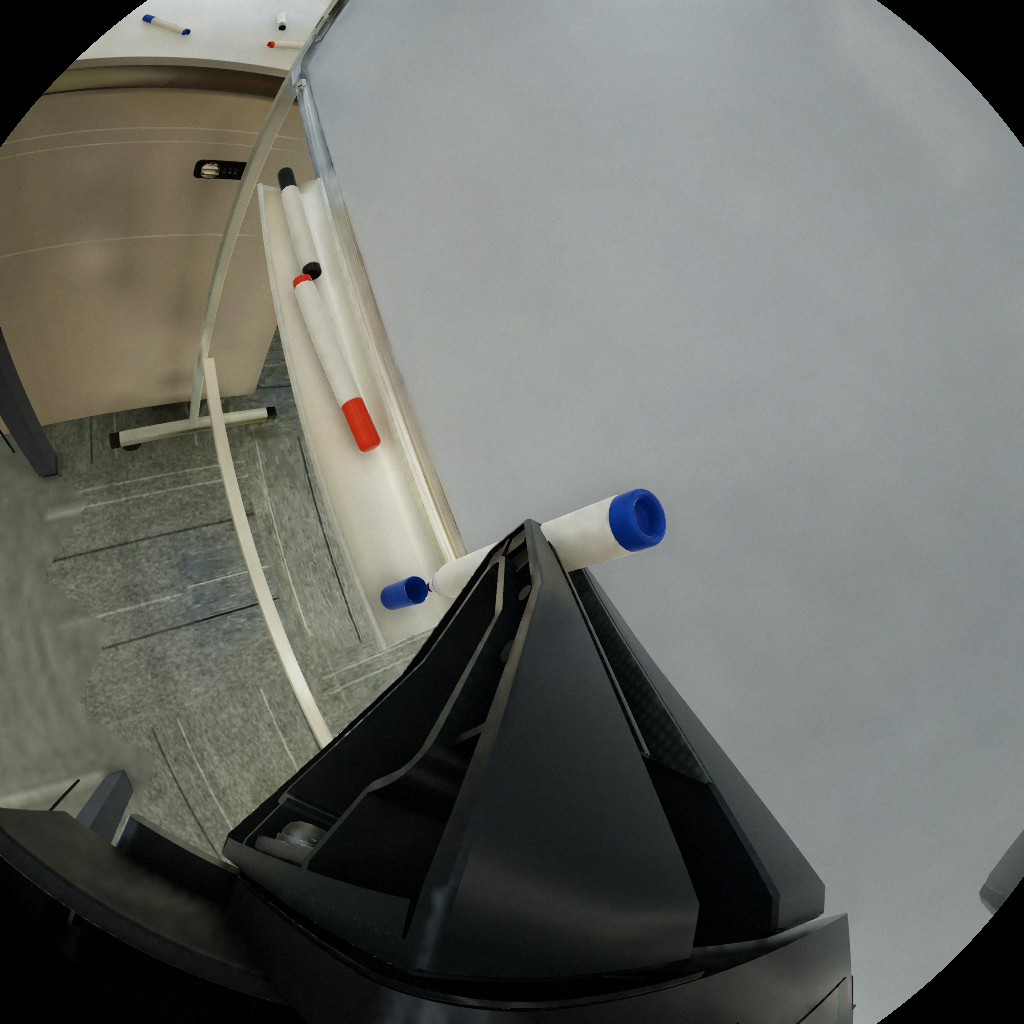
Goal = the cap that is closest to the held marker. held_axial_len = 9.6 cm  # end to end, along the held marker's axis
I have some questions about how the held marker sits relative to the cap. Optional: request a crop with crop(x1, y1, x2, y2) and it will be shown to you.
crop(390, 540, 500, 650)
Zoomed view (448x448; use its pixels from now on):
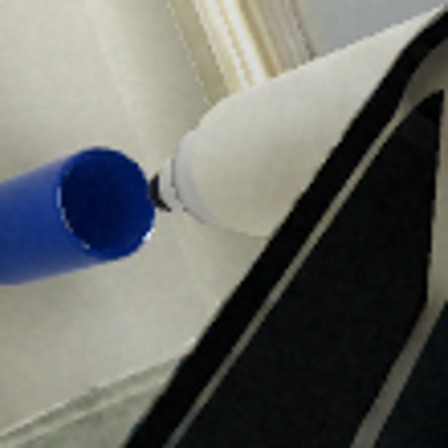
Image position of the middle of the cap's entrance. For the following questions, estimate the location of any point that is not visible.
(106, 202)
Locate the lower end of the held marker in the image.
(155, 194)
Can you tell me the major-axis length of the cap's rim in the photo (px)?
98 px
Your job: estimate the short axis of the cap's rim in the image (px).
85 px
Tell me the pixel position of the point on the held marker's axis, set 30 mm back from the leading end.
(314, 146)
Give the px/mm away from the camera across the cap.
9.5
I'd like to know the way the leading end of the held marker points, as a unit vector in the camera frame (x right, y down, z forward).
[-0.54, 0.26, 0.80]
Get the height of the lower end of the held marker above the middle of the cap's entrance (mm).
12 mm
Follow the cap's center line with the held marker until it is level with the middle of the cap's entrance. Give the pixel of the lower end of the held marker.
(92, 214)
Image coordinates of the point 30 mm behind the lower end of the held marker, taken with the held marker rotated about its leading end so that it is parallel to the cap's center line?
(360, 128)
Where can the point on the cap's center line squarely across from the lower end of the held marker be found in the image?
(170, 181)
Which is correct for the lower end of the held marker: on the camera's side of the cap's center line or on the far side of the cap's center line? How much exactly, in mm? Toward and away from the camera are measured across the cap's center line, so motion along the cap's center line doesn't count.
camera's side, 2 mm
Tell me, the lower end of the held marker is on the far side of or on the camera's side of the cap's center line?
camera's side
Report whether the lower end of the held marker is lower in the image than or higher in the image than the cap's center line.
lower
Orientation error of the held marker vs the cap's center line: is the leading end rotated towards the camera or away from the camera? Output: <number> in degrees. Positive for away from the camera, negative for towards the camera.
+8
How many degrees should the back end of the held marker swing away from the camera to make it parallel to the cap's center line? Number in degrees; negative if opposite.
+8
